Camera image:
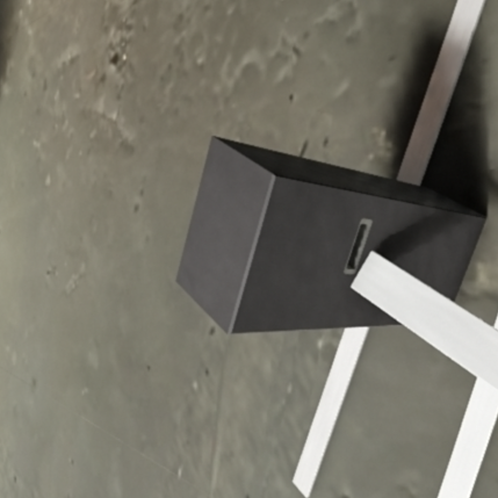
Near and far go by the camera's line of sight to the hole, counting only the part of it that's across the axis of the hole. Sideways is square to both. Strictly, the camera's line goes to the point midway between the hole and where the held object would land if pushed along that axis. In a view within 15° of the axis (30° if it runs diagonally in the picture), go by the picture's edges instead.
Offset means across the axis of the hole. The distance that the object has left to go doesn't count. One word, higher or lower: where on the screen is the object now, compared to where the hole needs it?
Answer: lower
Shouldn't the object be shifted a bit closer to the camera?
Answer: Yes
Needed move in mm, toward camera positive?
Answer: 5.7 mm
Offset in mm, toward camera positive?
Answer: -5.7 mm
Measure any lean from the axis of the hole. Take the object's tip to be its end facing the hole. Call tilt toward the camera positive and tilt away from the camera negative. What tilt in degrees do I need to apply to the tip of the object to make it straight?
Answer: -1.6°
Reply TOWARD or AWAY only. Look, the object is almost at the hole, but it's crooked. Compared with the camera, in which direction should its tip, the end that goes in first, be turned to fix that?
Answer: AWAY
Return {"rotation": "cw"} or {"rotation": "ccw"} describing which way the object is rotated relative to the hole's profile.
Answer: {"rotation": "cw"}
